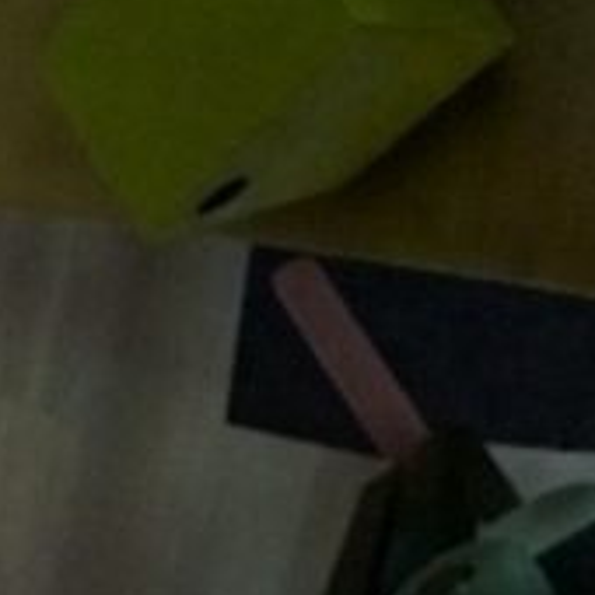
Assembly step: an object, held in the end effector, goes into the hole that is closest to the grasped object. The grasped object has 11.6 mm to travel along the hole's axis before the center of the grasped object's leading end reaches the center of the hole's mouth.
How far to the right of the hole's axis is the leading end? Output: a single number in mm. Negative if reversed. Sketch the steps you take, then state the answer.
Leading end at (288, 265), hole at (222, 196)
Gap along the axis ≈ 11.6 mm
Pushed straight in, it lands at (236, 187)
Its miss has a component of 16.0 px right
Scale that way ≈ 8.19 px/mm
Offset = 16.0 / 8.19 = 2.0 mm
So: 2.0
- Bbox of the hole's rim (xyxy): [197, 178, 247, 213]
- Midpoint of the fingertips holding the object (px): (459, 516)
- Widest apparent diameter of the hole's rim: 59 px
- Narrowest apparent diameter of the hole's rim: 15 px
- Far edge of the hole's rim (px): (226, 202)
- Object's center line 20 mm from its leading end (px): (380, 404)
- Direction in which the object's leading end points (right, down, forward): [-0.55, -0.83, 0.07]
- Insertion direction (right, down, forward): [-0.56, -0.83, 0.05]
